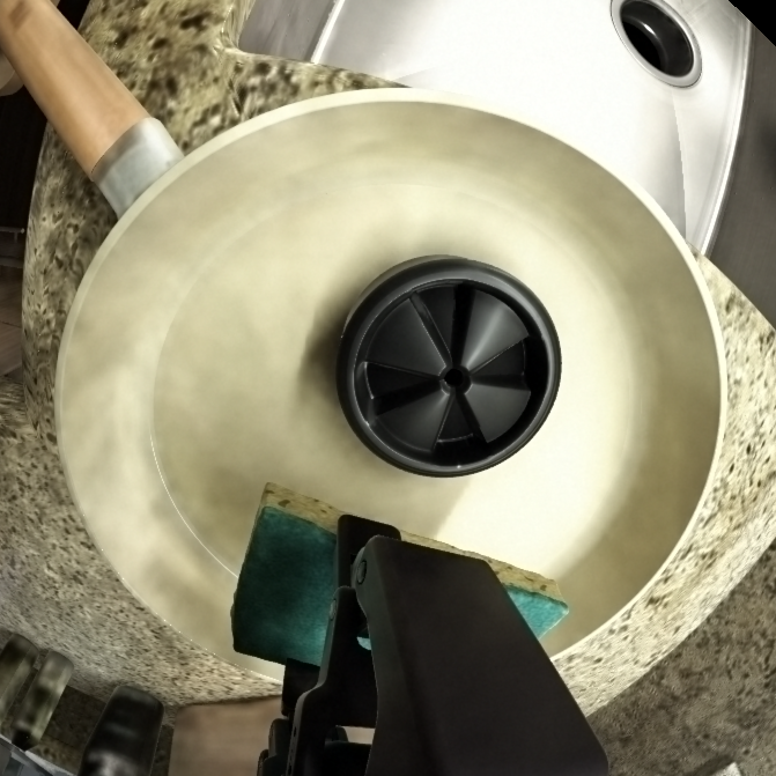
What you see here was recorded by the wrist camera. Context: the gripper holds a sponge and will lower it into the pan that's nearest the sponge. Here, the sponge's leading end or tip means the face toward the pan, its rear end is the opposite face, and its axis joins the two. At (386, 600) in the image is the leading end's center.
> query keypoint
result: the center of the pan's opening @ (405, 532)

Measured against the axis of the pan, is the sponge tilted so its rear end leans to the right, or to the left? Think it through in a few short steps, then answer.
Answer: Leading end at (386, 600)
10 mm back along its center line: (385, 618)
If it were straight, that would be at (387, 620)
The difference has a component of 1.4 px to the left
At about 2.66 px/mm, that's 1.4 / 2.66 = 0.5 mm
Its rear end leans asin(0.5 / 10) = 3° that way, so its leading end points to the right
=> Left
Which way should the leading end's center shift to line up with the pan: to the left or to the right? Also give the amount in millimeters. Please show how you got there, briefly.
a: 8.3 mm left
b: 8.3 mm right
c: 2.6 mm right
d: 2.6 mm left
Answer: Leading end at (386, 600), pan at (405, 532)
Gap along the axis ≈ 10.1 mm
Pushed straight in, it lands at (386, 581)
Its miss has a component of 21.2 px to the left
Scale that way ≈ 2.56 px/mm
Offset = 21.2 / 2.56 = 8.3 mm
=> b
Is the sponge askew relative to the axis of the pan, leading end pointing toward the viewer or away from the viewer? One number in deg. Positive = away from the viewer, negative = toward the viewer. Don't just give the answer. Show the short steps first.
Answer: If it were straight, the sponge would be seen about 51° from end-on
It's seen about 44° from end-on
Its rear end leans 51 - 44 = 7° toward the viewer, so its leading end points away from the viewer
=> 7
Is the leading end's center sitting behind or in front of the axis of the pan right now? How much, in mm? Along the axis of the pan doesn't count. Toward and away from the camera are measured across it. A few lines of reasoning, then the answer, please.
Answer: Leading end at (386, 600), pan at (405, 532)
Gap along the axis ≈ 10.1 mm
Pushed straight in, it lands at (386, 581)
Its miss has a component of 48.0 px away from the viewer
Scale that way ≈ 1.78 px/mm
Offset = 48.0 / 1.78 = 27.0 mm
=> Behind, 27.0 mm
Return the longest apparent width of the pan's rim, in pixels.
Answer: 662 px
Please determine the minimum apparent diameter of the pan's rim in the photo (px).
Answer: 591 px
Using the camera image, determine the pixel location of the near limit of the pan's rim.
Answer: (366, 100)
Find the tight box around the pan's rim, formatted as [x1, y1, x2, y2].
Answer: [61, 101, 721, 697]
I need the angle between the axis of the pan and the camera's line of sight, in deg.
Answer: 42 degrees
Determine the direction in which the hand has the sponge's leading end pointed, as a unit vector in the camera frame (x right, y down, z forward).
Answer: [0.13, -0.38, 0.92]
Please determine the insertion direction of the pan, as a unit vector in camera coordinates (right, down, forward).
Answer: [0.07, -0.49, 0.87]
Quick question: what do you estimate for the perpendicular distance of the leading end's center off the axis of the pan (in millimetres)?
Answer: 28.2 mm
